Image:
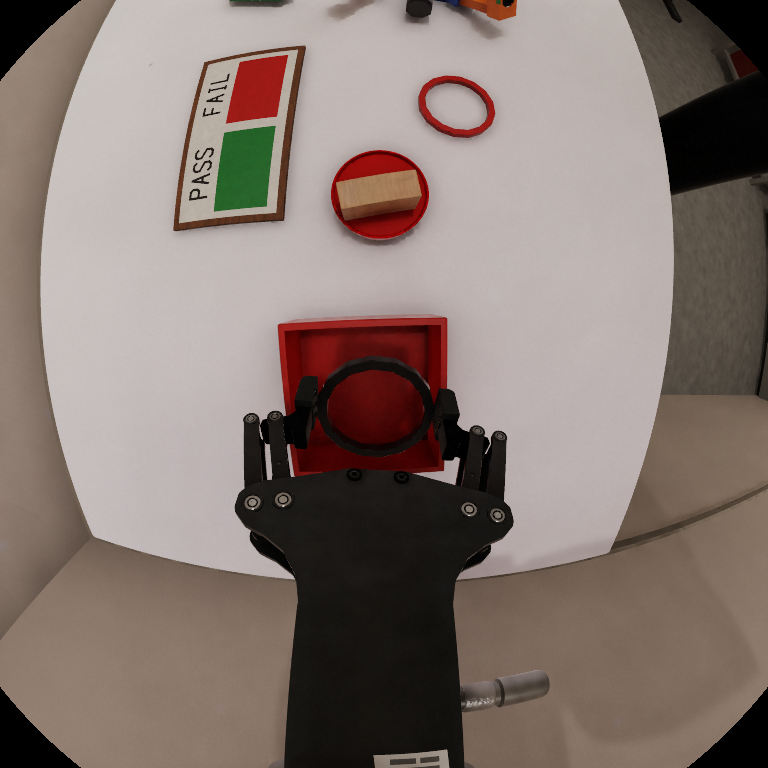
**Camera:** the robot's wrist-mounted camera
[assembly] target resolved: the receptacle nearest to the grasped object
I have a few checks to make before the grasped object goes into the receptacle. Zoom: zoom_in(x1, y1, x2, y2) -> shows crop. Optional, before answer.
zoom_in(160, 210, 520, 570)
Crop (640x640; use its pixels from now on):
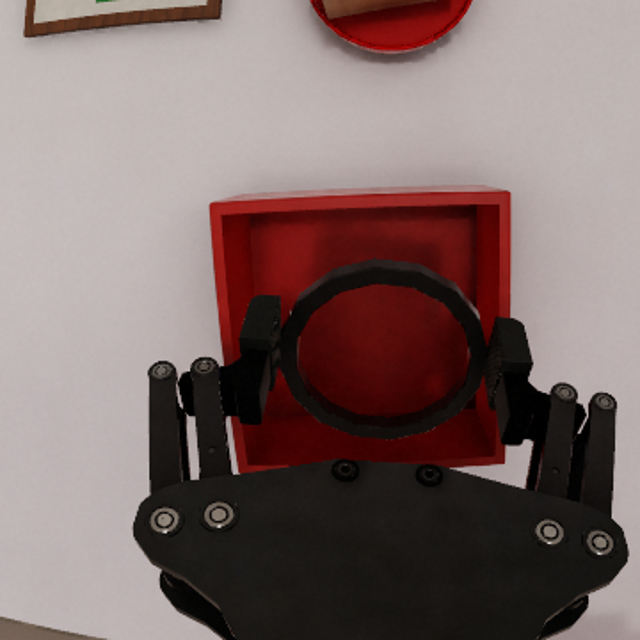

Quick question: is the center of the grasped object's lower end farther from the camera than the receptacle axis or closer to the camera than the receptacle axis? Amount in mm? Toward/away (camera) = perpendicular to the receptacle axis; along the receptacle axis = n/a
4.0 mm closer

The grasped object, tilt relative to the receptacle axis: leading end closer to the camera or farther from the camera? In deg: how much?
16° closer

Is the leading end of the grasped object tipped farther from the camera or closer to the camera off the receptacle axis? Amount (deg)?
16° closer

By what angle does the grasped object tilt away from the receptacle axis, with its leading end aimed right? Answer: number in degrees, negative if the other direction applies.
1

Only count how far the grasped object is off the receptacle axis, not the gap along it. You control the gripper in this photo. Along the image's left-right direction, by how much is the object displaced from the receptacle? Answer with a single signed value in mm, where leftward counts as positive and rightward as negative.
-5.4 mm
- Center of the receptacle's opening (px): [364, 343]
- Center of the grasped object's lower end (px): [383, 351]
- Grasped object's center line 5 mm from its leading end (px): [383, 361]
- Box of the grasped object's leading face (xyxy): [282, 259, 483, 427]
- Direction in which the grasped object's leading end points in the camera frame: [-0.01, -0.50, 0.87]
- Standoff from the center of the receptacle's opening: 19.7 mm
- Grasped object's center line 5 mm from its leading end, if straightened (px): [383, 356]
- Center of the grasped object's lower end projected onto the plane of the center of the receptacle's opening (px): [382, 331]
